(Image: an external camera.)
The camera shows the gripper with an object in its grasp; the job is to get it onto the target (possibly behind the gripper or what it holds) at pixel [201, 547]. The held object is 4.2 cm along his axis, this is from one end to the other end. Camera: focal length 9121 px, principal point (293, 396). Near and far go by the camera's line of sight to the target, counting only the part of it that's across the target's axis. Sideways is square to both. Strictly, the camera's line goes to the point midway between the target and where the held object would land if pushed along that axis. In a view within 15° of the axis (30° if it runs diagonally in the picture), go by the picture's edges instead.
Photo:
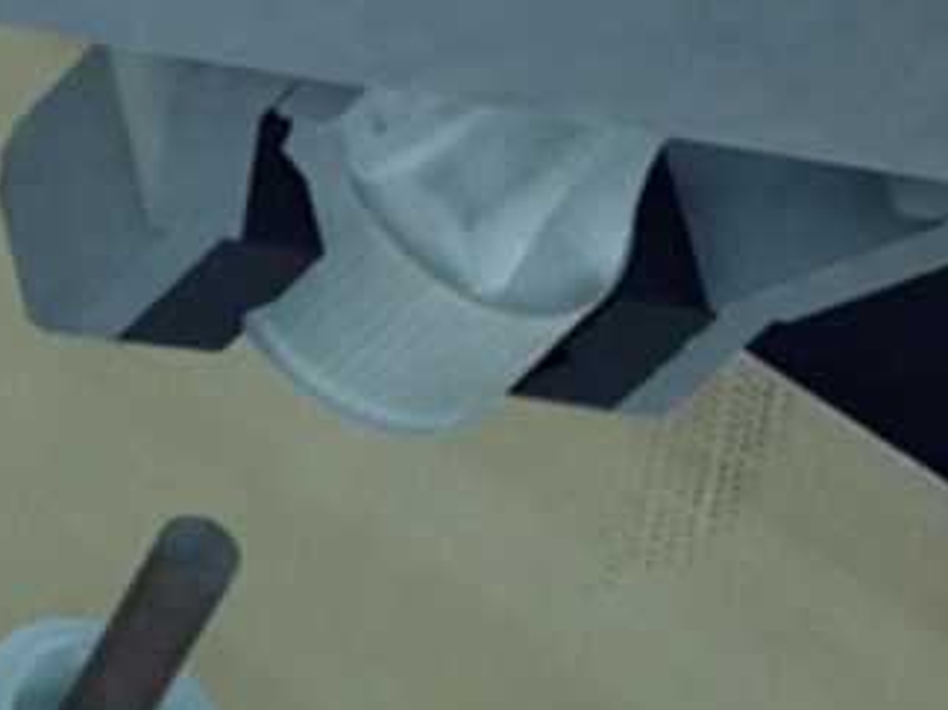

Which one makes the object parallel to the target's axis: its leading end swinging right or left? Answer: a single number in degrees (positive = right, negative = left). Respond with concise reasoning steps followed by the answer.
Leading end at (354, 273)
20 mm back along its center line: (503, 135)
If it were straight, that would be at (449, 108)
The difference has a component of 60.1 px right
At about 13.68 px/mm, that's 60.1 / 13.68 = 4.4 mm
Its top leans asin(4.4 / 20) = 13° that way, so its leading end points left
Answer: 13
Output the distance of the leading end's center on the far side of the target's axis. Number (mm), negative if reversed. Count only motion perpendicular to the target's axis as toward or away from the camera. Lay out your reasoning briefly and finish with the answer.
Leading end at (354, 273), target at (201, 547)
Gap along the axis ≈ 37.8 mm
Pushed straight on, it lands at (185, 566)
Its miss has a component of 25.0 px toward the camera
Scale that way ≈ 9.54 px/mm
Offset = 25.0 / 9.54 = 2.6 mm
Answer: -2.6
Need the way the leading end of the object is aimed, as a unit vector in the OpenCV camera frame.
[-0.54, 0.50, 0.68]
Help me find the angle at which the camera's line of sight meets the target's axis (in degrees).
42
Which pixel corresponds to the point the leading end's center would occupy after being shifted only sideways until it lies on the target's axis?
(371, 254)
